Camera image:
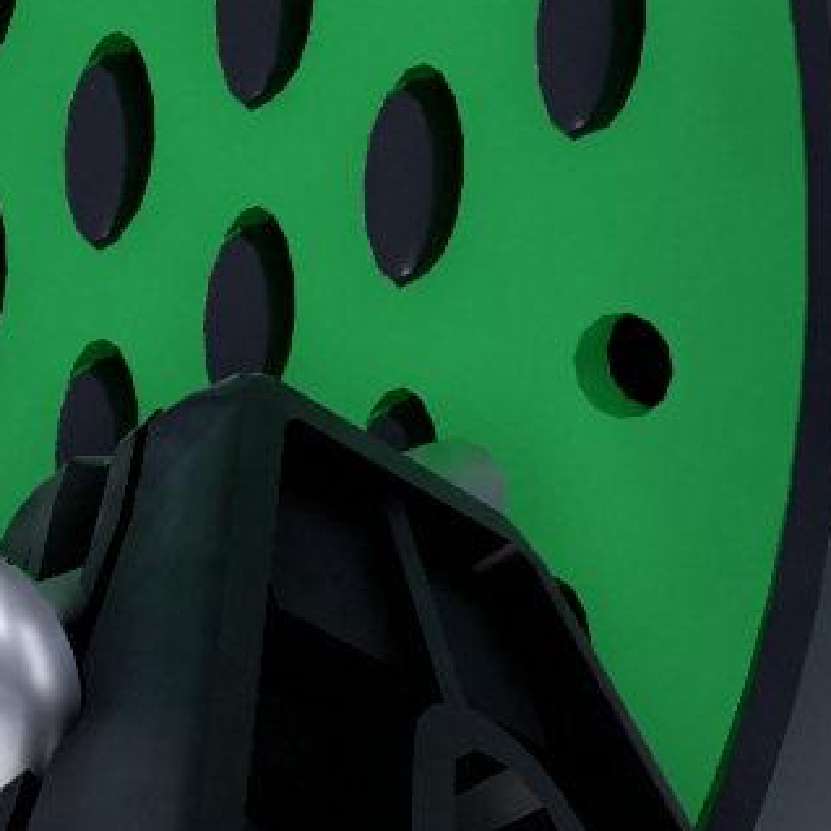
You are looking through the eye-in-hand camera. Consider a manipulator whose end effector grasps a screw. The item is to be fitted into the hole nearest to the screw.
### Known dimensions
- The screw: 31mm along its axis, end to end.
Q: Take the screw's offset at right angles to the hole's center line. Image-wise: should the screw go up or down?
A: Up
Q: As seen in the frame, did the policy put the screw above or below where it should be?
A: Below
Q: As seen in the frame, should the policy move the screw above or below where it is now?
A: Above
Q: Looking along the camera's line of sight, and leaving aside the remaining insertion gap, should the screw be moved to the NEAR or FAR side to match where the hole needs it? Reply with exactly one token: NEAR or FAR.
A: FAR
